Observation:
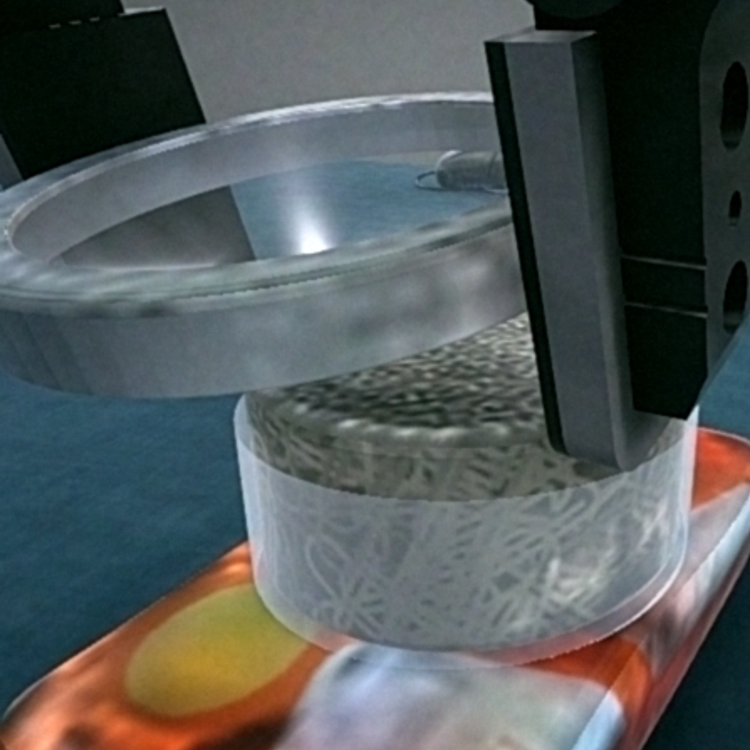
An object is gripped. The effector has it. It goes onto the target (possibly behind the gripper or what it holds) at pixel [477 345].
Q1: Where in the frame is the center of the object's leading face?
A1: (338, 234)
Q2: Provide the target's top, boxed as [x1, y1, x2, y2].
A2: [244, 291, 686, 436]
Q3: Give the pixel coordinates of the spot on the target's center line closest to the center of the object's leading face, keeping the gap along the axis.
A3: (474, 215)
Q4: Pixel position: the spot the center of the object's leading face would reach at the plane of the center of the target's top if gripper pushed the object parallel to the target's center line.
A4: (350, 384)
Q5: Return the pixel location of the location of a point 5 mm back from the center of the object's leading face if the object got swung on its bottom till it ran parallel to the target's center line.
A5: (334, 186)
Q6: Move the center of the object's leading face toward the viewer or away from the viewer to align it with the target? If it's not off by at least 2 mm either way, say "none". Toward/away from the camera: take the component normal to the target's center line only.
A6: away
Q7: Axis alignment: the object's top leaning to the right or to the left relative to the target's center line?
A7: left
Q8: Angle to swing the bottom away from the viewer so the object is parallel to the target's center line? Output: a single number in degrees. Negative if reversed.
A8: -9
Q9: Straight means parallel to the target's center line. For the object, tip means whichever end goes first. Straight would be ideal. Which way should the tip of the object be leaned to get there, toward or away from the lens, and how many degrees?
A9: Toward the lens, 9°
